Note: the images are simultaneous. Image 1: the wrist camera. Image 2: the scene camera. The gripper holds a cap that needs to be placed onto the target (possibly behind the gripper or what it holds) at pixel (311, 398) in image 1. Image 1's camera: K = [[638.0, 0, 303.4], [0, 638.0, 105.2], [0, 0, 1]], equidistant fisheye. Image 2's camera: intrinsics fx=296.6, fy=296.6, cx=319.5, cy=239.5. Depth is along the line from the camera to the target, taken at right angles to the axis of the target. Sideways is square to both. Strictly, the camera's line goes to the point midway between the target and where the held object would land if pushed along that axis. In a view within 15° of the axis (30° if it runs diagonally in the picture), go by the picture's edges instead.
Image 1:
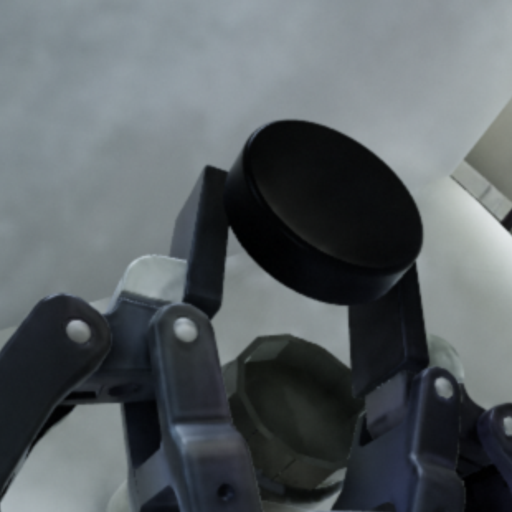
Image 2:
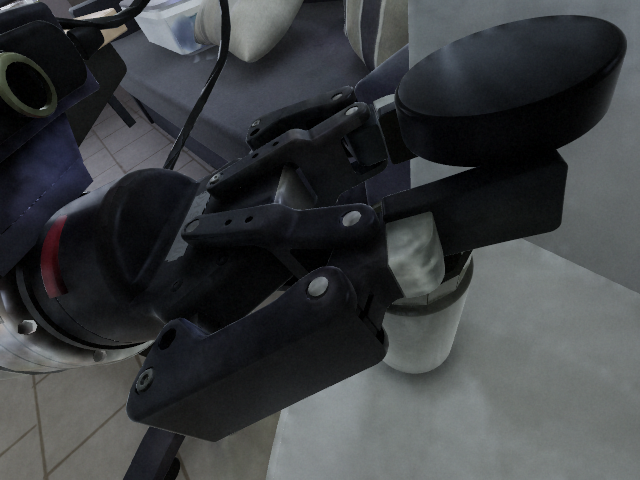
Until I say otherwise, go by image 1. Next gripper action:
Swing the cap's back end 9.5° to the far side, pivoting on its leading end. Move the cap 25.8 mm right and 11.4 mm to the near side. Then slide it straight on.

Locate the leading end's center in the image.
(314, 223)

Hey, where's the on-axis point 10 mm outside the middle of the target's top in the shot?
(334, 374)

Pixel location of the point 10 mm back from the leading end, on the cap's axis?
(335, 194)

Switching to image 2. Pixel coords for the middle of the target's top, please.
(405, 237)

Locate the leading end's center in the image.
(491, 110)

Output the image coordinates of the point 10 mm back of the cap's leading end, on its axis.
(491, 71)

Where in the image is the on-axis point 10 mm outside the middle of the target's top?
(405, 217)

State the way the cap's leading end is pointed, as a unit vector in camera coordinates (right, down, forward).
[0.38, 0.63, 0.68]

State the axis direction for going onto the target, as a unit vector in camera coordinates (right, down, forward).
[0.25, 0.59, 0.77]

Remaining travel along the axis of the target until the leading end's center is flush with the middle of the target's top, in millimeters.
30.7 mm

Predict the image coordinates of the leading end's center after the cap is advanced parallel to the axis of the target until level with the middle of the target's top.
(473, 194)

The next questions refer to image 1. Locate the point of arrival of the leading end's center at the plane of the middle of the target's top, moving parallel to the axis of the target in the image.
(248, 308)

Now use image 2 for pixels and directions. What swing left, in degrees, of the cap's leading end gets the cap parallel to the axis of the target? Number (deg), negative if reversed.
9.2
